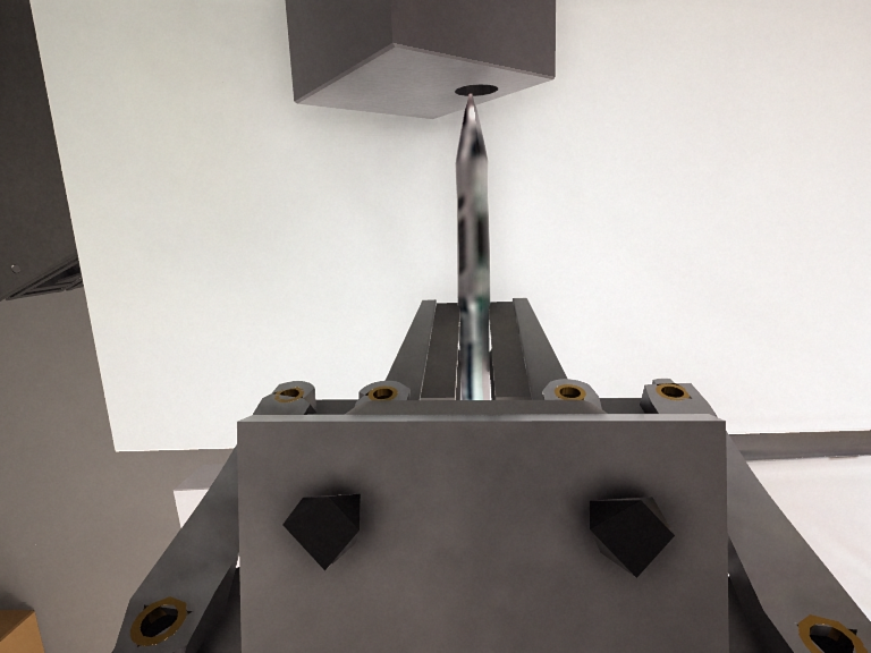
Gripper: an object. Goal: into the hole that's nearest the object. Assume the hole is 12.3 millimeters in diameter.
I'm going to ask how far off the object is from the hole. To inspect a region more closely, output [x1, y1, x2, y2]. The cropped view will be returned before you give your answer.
[390, 60, 560, 230]
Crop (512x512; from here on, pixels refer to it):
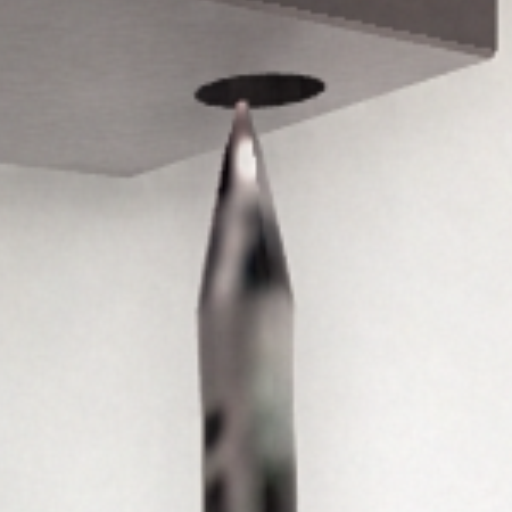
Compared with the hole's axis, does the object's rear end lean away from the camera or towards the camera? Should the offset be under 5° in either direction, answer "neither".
neither
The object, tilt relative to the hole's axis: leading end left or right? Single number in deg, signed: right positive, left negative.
1
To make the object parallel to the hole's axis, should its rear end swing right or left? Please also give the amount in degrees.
1° right
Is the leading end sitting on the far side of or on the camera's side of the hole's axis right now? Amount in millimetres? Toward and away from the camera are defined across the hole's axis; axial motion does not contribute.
3 mm to the far side
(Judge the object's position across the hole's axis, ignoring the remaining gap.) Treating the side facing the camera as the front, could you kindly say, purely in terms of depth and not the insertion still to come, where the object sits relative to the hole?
Behind it
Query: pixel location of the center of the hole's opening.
(259, 91)
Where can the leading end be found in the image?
(242, 102)
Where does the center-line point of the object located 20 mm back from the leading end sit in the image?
(245, 318)
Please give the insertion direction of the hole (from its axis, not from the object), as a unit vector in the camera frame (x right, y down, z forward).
[-0.04, -0.98, -0.19]
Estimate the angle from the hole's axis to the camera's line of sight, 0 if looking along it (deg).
76
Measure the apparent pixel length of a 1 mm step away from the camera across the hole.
2.8
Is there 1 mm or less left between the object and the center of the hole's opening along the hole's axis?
Yes
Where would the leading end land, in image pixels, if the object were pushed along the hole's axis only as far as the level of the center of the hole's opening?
(242, 101)
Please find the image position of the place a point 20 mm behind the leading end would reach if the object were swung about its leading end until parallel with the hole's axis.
(247, 318)
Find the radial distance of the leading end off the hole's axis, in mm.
4
